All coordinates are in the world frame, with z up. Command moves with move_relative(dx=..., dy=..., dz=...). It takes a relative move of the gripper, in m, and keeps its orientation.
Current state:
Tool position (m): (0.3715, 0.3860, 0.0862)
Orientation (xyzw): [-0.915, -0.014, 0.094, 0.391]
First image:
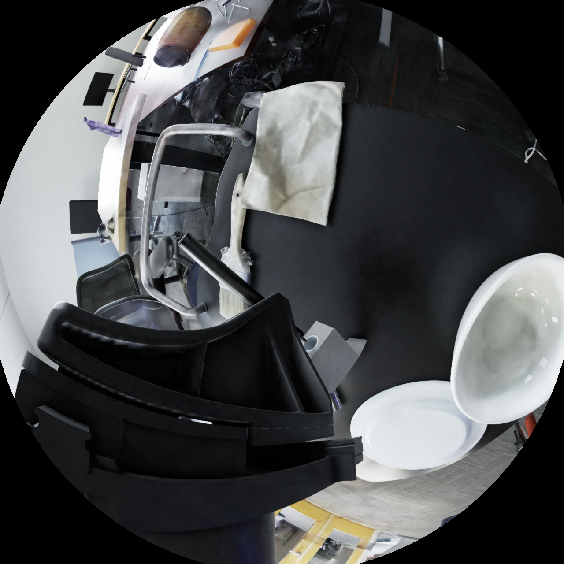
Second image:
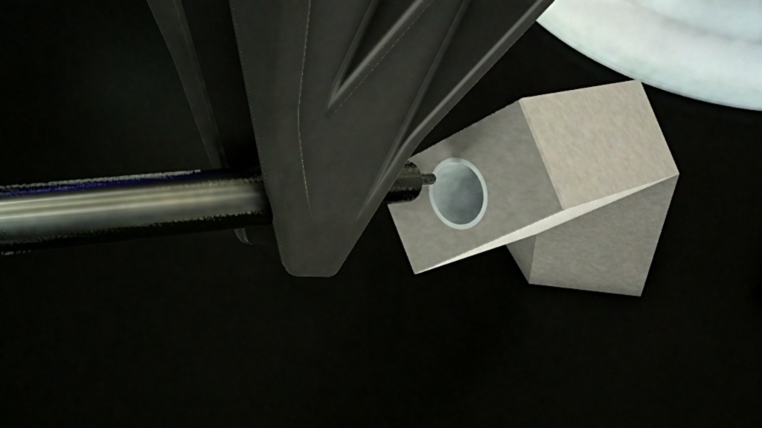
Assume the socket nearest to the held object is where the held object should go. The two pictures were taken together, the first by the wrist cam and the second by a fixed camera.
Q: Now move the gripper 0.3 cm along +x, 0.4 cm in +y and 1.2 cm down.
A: move_relative(dx=0.0030, dy=0.0040, dz=-0.0120)
